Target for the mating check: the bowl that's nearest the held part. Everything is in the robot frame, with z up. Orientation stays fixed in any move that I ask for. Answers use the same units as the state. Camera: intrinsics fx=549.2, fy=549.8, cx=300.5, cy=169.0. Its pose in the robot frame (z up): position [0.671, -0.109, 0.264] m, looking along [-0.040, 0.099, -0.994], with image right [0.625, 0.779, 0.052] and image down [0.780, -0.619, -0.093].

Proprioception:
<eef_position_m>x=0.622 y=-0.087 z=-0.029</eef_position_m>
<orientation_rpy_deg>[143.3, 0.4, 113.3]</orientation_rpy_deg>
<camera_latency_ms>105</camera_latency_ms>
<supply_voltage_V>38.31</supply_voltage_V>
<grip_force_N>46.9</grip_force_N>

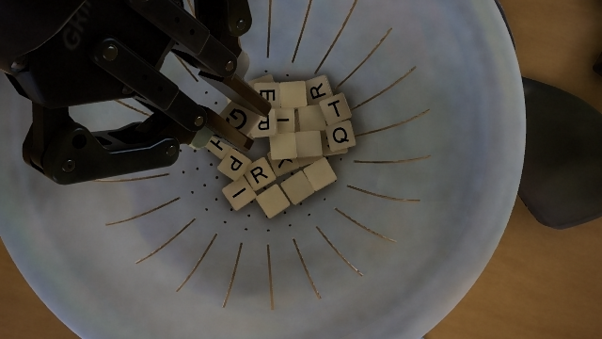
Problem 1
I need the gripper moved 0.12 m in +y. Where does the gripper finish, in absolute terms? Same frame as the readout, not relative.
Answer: x=0.622 y=0.033 z=-0.029
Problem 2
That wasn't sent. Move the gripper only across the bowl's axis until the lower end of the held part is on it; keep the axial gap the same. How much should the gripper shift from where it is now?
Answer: x=0.008 y=0.009 z=0.000
